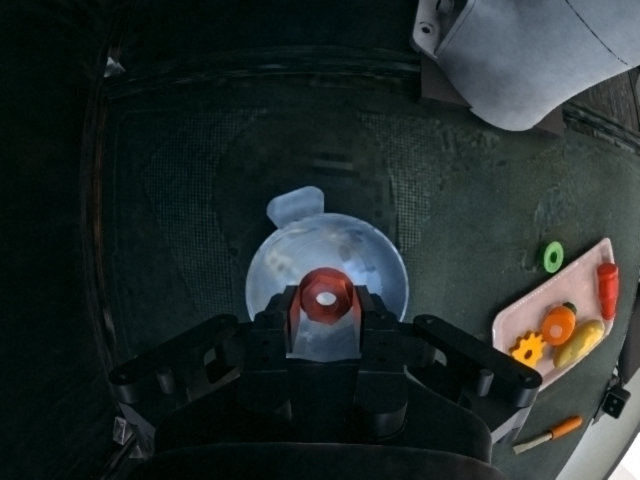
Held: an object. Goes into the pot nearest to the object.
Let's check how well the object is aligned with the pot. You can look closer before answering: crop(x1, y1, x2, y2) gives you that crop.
crop(190, 80, 510, 400)
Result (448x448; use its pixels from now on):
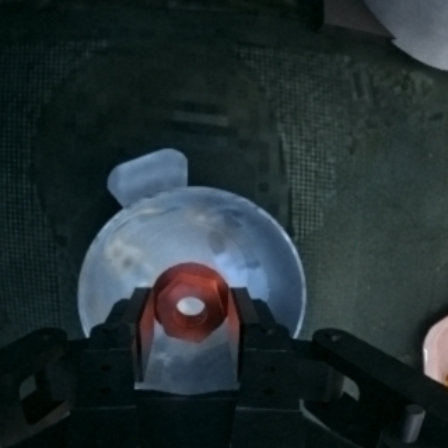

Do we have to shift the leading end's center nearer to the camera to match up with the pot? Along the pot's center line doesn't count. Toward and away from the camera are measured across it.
no

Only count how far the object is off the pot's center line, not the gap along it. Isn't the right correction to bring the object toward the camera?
No

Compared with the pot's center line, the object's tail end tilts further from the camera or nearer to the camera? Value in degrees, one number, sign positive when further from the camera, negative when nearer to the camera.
4
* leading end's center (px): (190, 300)
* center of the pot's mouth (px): (192, 304)
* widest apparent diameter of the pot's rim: 221 px
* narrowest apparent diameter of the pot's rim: 209 px
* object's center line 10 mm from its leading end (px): (190, 310)
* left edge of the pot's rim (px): (81, 308)
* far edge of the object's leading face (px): (192, 336)
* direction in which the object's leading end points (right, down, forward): [0.03, -0.18, 0.98]
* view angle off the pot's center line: 18°
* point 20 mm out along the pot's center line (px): (193, 318)
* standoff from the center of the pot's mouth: 31.0 mm
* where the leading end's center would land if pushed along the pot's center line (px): (189, 281)
